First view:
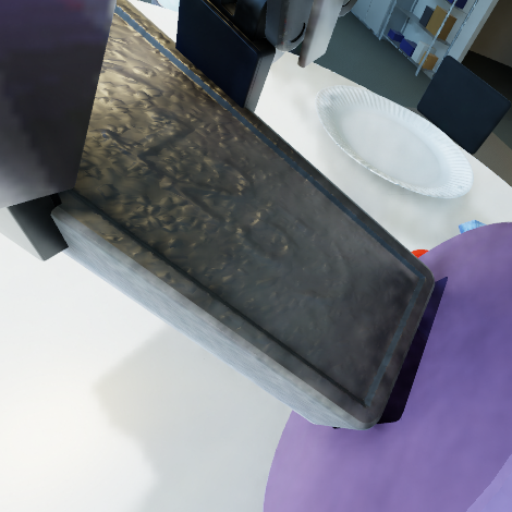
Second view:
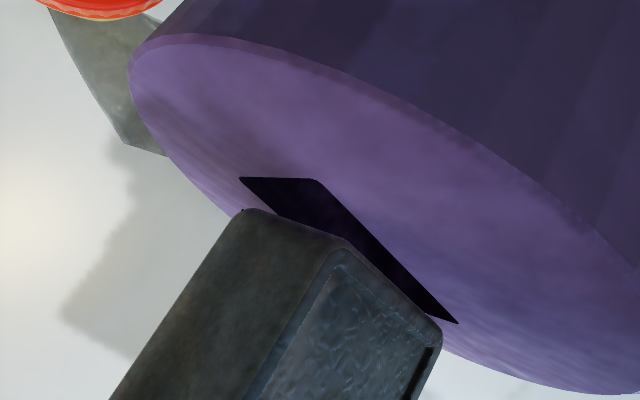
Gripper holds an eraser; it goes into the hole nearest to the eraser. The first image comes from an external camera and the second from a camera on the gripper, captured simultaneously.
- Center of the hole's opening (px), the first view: (394, 345)
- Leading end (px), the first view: (384, 349)
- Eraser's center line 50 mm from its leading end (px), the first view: (252, 245)
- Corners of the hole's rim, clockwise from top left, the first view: (391, 303), (449, 275), (400, 421), (329, 429)
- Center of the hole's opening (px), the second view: (348, 251)
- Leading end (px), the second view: (352, 269)
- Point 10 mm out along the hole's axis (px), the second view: (325, 290)
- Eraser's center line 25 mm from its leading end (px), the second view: (292, 373)
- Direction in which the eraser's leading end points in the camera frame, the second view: [0.51, -0.82, 0.26]
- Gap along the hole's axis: 2 mm
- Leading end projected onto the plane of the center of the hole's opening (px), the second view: (357, 260)
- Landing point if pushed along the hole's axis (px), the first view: (390, 354)

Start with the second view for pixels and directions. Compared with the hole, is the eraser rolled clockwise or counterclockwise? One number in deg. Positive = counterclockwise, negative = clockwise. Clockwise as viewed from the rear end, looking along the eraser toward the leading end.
-8.2

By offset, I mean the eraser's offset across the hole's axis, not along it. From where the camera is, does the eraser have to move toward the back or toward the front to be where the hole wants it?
front

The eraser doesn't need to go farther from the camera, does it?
No, it doesn't.

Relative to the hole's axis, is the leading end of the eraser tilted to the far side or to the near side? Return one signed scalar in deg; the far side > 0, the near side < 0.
-4.1

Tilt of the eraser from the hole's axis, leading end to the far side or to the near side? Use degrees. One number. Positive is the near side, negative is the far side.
4.1

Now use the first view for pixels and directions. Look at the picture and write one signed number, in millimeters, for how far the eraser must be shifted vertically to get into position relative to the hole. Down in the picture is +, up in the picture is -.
-3 mm

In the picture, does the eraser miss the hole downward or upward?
It misses downward in the picture.
